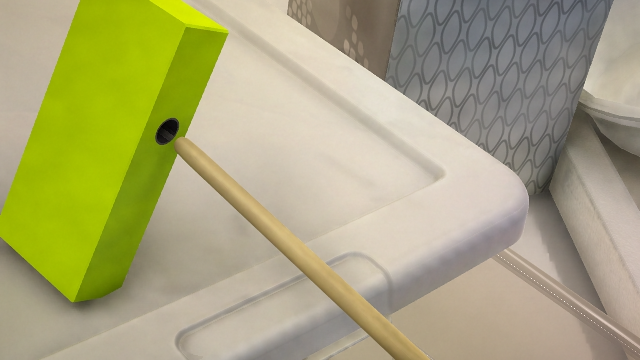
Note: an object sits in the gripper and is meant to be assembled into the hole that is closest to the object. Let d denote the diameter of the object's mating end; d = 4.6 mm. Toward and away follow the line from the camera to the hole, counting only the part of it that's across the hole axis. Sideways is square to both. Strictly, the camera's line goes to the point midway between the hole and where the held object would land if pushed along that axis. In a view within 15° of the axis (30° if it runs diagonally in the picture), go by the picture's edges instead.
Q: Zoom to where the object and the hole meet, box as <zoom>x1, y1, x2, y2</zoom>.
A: <zoom>120, 70, 260, 210</zoom>
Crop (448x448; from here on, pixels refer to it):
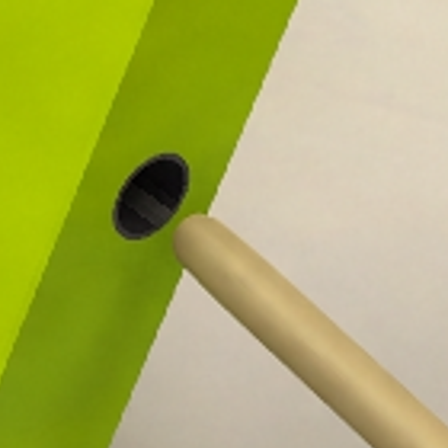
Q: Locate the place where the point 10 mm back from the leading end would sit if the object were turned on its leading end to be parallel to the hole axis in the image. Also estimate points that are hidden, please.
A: (282, 300)
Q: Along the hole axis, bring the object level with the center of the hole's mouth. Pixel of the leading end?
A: (163, 212)
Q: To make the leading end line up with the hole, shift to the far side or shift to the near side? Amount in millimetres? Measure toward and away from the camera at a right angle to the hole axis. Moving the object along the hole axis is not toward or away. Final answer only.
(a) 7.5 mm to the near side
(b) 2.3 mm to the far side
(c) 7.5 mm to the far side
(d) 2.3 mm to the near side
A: d
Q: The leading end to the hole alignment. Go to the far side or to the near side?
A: Near side
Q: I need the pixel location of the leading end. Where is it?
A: (189, 231)
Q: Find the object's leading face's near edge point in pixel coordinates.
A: (175, 222)
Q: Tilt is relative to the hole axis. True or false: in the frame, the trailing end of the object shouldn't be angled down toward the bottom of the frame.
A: True
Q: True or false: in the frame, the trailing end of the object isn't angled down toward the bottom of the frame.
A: False
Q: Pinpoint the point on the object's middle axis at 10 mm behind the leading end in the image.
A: (275, 312)
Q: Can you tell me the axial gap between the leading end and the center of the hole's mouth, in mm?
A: 2.8
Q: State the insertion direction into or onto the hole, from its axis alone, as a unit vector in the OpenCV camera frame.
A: [-0.73, -0.50, 0.47]
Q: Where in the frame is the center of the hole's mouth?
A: (151, 196)
